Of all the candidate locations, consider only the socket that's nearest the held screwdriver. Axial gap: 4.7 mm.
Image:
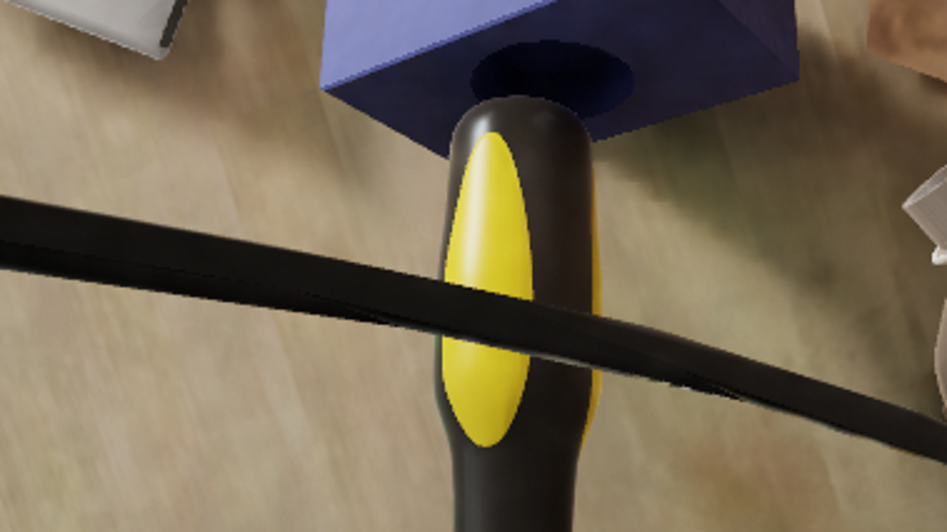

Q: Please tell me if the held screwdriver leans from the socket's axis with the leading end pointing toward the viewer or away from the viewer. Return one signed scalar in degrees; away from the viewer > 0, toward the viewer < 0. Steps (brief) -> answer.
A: If it were straight, the held screwdriver would be seen about 62° from end-on
It's seen about 67° from end-on
Its back end leans 67 - 62 = 5° away from the viewer, so its leading end points toward the viewer
=> -5

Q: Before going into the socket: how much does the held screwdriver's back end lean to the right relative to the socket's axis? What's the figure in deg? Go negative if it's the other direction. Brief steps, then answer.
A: Leading end at x=521, y=108
50 mm back along its center line: x=515, y=394
If it were straight, that would be at x=516, y=389
The difference has a component of 1.6 px to the left
At about 6.23 px/mm, that's 1.6 / 6.23 = 0.3 mm
Its back end leans asin(0.3 / 50) = 0° that way
=> 0

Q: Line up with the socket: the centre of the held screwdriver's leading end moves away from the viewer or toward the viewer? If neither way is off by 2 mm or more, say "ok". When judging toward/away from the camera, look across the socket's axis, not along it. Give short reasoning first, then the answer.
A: Leading end at x=521, y=108, socket at x=552, y=84
Gap along the axis ≈ 4.7 mm
Pushed straight in, it lands at x=522, y=84
Its miss has a component of 0.4 px away from the viewer
Scale that way ≈ 2.82 px/mm
Offset = 0.4 / 2.82 = 0.1 mm
=> ok
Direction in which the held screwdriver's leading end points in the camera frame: [0.03, -0.97, 0.26]
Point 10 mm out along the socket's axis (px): x=551, y=135
